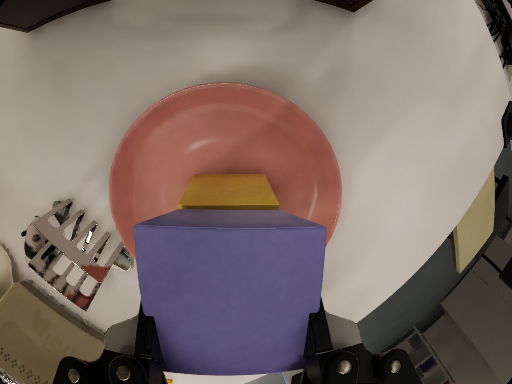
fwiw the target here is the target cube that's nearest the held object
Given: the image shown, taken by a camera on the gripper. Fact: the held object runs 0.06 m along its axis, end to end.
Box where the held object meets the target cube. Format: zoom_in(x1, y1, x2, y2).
zoom_in(80, 134, 330, 384)
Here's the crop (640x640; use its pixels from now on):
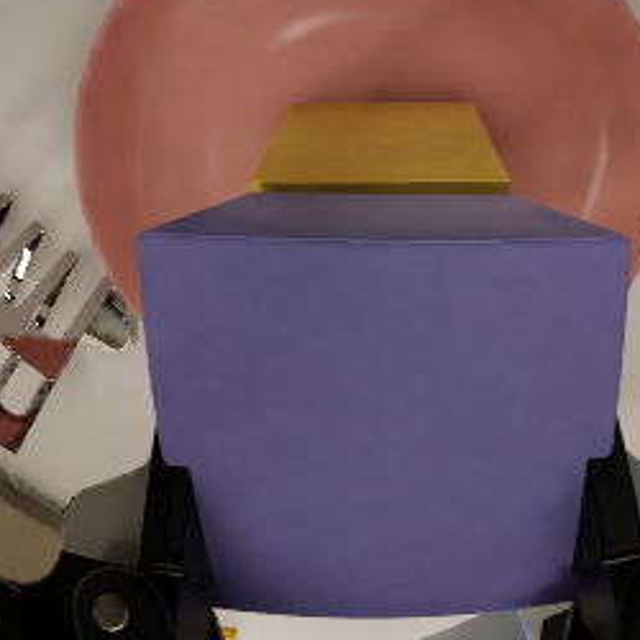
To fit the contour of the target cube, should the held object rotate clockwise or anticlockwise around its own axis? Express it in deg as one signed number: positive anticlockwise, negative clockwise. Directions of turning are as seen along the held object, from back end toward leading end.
+1
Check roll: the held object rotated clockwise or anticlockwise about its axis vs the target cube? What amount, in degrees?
clockwise, 1°
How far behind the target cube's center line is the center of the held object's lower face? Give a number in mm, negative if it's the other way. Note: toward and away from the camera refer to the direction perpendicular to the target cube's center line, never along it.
-1
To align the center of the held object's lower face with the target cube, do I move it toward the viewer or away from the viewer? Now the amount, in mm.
away, 1 mm
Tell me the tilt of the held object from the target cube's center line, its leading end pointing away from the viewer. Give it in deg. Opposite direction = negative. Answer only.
+21
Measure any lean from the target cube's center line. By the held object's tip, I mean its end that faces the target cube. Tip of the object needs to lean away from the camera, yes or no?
No
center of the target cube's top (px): (382, 293)
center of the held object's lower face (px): (383, 323)
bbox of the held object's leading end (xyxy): [250, 191, 517, 433]
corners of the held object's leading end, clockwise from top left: (250, 191), (517, 194), (507, 431), (263, 433)
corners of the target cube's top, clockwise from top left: (246, 181), (513, 180), (492, 375), (278, 379)
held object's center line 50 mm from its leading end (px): (386, 431)
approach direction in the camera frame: [-0.11, -0.36, 0.93]
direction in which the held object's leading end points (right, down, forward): [-0.12, 0.00, 0.99]
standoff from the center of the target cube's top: 13 mm
